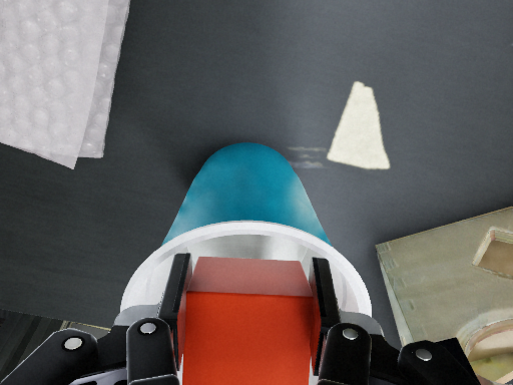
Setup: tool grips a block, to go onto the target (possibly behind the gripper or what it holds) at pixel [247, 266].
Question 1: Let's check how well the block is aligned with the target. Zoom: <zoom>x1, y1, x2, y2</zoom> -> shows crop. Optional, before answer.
<zoom>130, 145, 370, 385</zoom>
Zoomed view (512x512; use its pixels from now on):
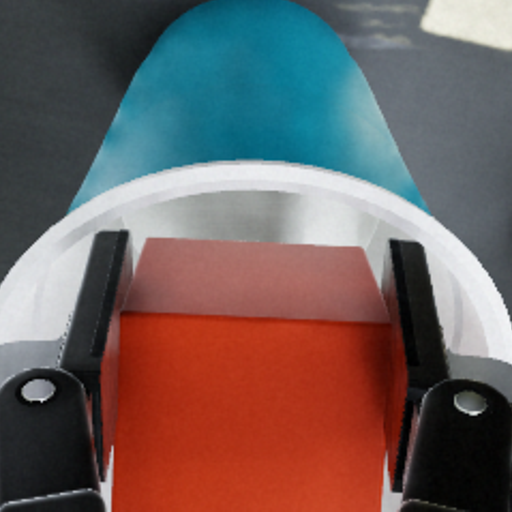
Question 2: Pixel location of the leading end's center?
(249, 345)
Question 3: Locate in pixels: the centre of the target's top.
(250, 259)
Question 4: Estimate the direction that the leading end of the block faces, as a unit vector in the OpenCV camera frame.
[-0.02, -0.14, 0.99]
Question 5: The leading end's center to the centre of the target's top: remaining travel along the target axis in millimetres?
26 mm
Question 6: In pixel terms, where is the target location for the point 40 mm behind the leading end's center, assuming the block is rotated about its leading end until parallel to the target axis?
(249, 509)
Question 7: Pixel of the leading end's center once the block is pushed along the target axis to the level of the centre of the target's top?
(249, 265)
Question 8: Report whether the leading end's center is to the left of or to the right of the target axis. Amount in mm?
0 mm
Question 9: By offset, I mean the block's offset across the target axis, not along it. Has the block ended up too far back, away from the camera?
Yes
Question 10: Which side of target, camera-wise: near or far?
Far.
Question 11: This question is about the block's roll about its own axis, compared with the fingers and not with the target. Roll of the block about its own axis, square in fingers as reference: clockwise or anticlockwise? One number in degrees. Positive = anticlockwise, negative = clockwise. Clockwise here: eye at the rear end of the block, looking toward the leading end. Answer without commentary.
0
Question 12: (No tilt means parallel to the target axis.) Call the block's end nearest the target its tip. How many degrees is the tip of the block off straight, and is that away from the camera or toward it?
20°, away from the camera
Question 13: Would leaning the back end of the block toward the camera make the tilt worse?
Yes
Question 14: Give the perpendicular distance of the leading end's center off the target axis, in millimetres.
2 mm
